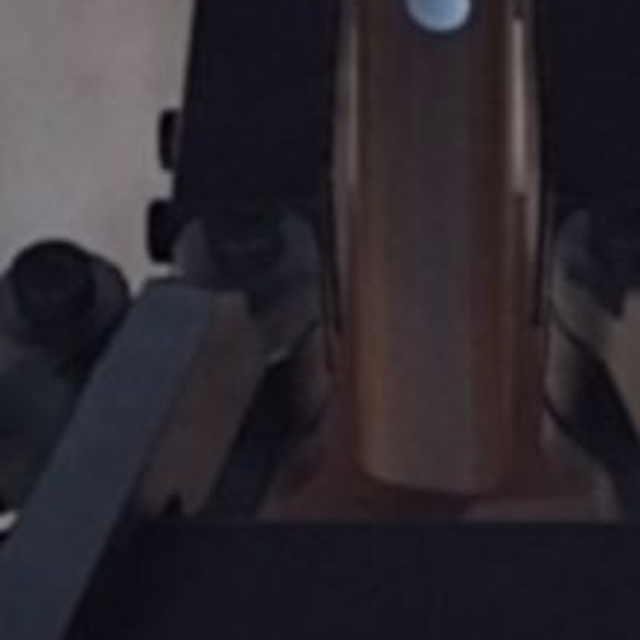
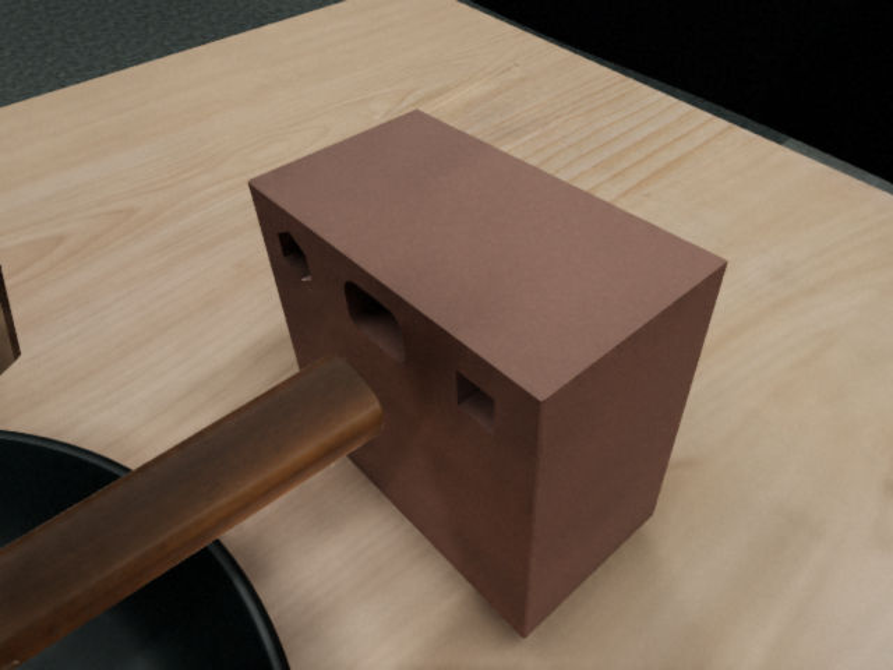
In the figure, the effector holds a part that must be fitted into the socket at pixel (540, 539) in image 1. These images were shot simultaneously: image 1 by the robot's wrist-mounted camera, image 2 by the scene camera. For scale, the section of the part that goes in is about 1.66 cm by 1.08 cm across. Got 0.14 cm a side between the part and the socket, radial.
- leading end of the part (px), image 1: (436, 463)
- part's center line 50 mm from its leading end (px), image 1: (435, 93)
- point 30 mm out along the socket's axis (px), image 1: (547, 341)
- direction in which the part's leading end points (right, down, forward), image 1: [-0.03, 0.79, 0.61]
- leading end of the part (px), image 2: (362, 388)
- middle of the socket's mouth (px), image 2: (373, 320)
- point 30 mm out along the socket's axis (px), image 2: (240, 398)
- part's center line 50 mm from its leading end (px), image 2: (92, 557)
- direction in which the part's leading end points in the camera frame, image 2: [0.75, -0.47, 0.46]
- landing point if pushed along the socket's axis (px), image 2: (412, 356)
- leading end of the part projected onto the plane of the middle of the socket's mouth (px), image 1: (436, 537)
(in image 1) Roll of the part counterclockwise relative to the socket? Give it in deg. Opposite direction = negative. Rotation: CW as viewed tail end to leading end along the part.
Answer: -17
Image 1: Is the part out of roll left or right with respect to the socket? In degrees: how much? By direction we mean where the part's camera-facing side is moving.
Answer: left, 17 deg
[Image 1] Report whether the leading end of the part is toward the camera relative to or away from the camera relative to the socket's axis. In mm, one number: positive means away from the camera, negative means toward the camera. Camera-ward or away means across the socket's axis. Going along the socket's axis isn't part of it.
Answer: 0.0
